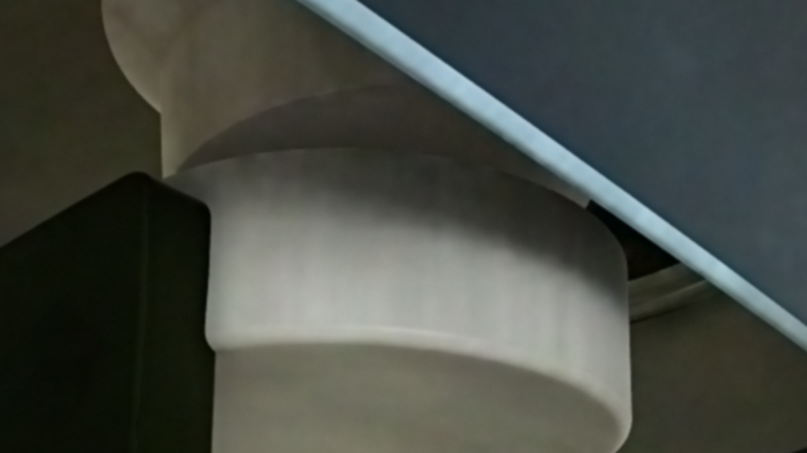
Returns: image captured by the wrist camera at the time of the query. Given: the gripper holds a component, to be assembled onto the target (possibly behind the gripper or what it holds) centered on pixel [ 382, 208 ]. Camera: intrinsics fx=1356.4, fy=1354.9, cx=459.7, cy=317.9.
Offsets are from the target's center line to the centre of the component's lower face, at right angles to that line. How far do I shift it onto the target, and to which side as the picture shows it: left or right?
2.0 mm to the right
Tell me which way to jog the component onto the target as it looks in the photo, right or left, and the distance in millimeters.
Right, 2.0 millimeters
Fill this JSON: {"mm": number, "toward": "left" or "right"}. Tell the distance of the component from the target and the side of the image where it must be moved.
{"mm": 2.0, "toward": "right"}
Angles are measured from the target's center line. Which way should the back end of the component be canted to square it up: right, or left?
It should be canted right.
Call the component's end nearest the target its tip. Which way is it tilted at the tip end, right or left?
right
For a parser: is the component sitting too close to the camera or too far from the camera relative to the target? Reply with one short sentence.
It is too close to the camera.
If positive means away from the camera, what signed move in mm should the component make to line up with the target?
+2.8 mm
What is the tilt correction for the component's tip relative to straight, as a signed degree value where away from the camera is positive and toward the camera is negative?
+2.4°
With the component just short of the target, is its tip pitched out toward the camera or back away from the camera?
Out toward the camera
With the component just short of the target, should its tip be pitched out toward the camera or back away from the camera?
Back away from the camera
